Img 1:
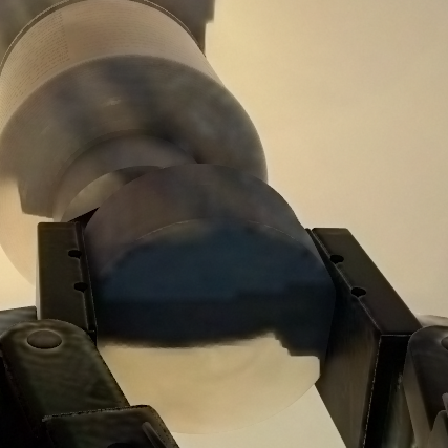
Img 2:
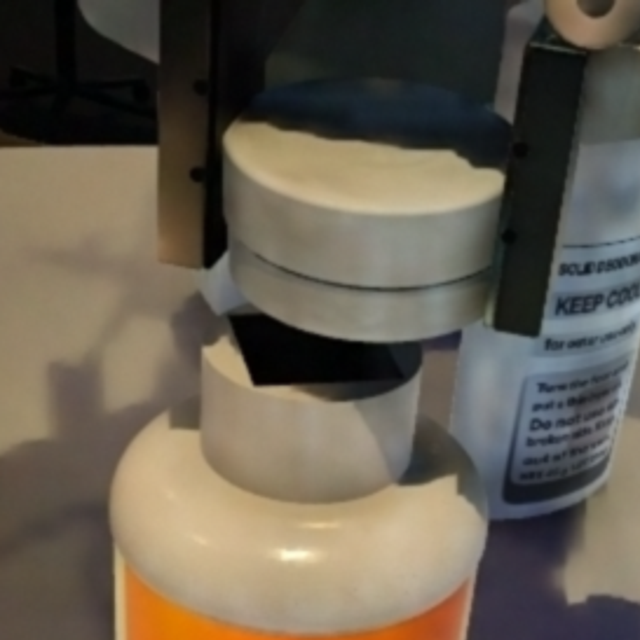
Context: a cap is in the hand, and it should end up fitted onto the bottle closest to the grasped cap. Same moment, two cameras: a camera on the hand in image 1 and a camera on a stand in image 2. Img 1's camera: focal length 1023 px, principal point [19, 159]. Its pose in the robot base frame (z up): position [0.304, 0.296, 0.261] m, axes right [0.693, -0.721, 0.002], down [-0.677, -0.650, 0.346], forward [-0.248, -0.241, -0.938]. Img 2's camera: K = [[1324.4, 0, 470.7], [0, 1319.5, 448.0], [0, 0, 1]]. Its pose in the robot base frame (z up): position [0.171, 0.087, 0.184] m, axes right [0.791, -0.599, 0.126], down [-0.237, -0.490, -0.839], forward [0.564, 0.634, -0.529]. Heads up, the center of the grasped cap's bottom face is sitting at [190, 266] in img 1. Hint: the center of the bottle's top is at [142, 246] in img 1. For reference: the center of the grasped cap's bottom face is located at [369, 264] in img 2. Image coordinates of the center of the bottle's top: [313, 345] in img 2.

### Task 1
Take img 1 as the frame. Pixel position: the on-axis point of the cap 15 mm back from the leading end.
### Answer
[204, 318]
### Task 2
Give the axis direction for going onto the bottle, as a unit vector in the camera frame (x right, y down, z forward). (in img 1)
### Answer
[0.00, -0.35, 0.94]
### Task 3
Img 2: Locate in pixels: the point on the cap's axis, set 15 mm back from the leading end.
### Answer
[375, 165]
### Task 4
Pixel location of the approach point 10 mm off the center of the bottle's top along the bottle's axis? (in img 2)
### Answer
[318, 282]
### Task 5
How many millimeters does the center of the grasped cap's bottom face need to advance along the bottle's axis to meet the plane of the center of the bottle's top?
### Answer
12.9 mm
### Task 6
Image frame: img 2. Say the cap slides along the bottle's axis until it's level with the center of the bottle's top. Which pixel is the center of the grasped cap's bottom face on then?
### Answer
[361, 346]
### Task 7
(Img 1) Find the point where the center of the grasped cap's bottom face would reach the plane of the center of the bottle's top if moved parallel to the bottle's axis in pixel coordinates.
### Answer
[178, 234]
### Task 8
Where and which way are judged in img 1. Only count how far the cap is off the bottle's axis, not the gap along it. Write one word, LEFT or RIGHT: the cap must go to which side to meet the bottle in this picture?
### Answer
LEFT
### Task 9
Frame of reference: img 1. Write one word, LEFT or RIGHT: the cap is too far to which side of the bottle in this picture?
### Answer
RIGHT
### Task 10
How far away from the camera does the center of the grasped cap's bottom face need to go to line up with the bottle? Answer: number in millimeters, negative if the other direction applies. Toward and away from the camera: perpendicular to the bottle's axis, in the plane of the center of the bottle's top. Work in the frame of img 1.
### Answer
0.3
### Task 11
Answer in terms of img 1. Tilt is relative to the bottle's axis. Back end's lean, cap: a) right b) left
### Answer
b
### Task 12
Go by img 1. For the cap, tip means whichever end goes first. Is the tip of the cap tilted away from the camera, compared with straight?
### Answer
No
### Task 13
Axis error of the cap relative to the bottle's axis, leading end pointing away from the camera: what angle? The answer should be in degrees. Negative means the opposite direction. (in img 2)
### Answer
6
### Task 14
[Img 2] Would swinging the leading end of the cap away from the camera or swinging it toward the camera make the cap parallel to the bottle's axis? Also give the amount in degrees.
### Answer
Toward, 6°
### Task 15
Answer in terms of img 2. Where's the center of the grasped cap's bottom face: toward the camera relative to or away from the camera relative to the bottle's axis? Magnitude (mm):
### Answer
Away, 1.1 mm
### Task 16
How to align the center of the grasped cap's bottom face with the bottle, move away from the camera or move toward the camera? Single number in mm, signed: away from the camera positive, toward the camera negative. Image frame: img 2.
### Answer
-1.1
